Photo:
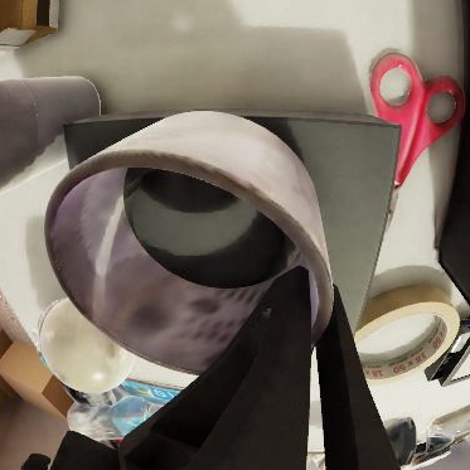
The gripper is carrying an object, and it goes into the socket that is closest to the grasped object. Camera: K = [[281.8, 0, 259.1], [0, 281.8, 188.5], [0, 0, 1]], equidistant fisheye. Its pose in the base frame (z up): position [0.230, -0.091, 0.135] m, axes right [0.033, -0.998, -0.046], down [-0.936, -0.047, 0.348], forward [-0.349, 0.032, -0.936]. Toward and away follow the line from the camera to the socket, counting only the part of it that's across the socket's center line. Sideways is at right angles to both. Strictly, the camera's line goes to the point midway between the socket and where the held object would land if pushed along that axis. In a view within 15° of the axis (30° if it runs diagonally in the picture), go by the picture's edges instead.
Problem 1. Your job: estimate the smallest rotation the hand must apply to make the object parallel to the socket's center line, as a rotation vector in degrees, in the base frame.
[2, 5, 0]
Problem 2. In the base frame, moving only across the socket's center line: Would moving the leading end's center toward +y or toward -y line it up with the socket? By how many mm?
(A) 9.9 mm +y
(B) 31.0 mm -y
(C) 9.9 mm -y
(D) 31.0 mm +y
A
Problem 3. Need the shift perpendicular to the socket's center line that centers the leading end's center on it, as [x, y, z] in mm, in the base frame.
[-22.1, 9.9, 0.0]
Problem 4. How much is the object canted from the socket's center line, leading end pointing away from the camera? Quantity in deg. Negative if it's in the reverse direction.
-5
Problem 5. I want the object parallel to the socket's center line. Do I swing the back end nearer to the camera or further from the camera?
Nearer
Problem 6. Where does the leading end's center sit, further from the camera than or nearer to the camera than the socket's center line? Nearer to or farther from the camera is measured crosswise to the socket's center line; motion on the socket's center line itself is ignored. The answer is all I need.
Nearer
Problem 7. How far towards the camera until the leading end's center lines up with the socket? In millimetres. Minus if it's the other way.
-24.2
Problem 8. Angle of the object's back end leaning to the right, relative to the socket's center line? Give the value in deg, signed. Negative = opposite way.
0
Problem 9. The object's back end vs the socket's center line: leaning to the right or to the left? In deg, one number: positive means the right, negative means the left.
0
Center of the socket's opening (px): (191, 258)
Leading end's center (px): (209, 218)
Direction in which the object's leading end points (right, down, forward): [0.09, -0.42, 0.90]
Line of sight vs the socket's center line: 38 degrees
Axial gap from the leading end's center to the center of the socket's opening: 4.5 mm
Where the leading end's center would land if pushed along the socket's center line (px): (212, 213)
